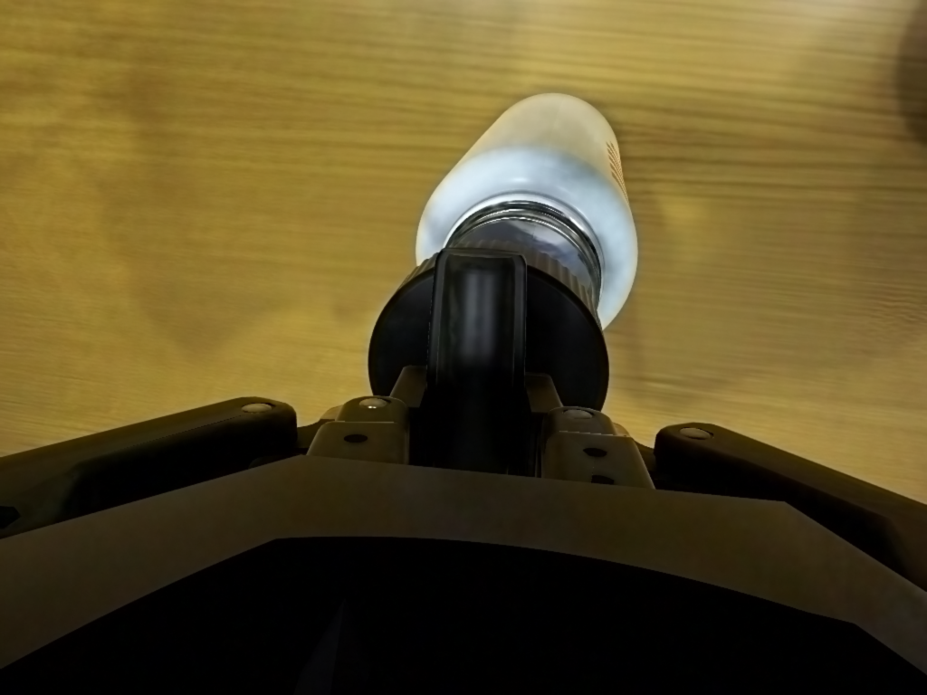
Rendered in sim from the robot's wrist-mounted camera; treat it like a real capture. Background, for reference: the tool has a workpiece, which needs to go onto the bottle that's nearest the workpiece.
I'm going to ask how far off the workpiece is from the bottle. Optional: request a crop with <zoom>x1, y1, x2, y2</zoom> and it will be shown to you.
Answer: <zoom>250, 80, 760, 590</zoom>
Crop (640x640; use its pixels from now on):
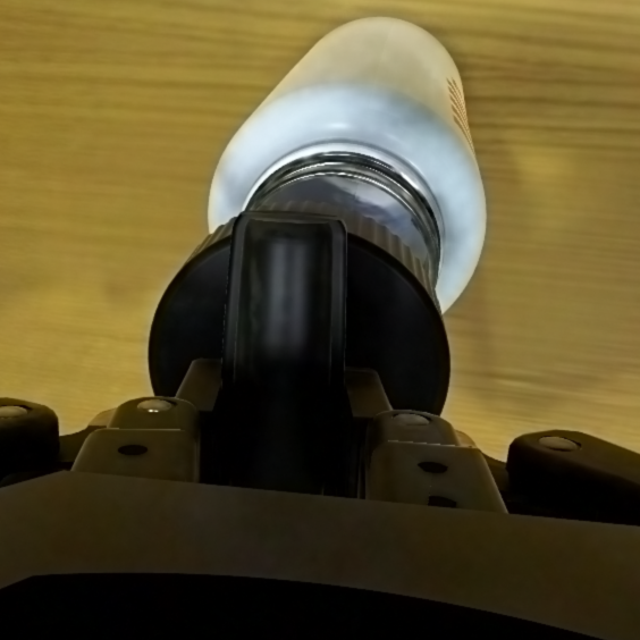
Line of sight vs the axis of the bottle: 23.0 degrees
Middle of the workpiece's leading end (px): (303, 334)
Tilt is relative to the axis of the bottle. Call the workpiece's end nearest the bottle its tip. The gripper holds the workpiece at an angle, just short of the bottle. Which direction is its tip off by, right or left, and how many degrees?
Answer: Left, 2.4 degrees
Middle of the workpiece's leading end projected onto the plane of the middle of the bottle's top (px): (320, 277)
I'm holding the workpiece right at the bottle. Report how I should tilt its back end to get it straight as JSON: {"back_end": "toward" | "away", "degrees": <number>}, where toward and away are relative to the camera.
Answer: {"back_end": "away", "degrees": 5.3}
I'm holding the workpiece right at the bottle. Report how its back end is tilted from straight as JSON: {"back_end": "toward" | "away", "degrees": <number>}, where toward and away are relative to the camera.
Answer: {"back_end": "toward", "degrees": 5.3}
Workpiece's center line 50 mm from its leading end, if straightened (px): (267, 449)
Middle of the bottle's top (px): (332, 270)
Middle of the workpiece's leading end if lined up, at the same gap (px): (316, 326)
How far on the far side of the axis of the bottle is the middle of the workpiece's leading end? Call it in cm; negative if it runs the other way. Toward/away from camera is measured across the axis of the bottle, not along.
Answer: +0.32
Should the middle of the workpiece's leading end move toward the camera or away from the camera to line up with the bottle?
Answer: Toward
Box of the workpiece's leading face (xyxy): [169, 200, 441, 452]
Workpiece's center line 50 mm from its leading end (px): (283, 433)
